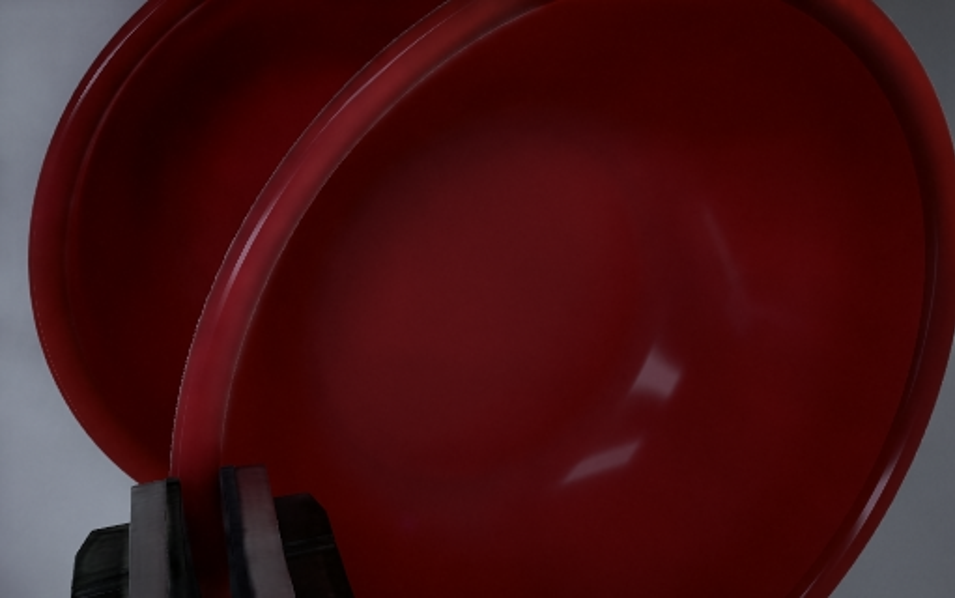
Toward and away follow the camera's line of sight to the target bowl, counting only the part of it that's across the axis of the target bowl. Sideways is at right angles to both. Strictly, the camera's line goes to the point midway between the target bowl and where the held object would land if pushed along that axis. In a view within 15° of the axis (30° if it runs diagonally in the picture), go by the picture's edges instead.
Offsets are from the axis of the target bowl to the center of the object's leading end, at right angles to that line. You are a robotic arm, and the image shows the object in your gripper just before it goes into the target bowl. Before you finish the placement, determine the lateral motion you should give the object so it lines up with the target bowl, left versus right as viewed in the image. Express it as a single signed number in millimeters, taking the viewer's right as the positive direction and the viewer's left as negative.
-8.7 mm
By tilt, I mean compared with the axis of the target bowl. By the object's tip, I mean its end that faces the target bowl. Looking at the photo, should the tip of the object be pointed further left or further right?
It should be pointed further right.
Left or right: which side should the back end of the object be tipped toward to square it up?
Left
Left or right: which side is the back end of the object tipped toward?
Right
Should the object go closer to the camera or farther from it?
Closer
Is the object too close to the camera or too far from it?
Too far
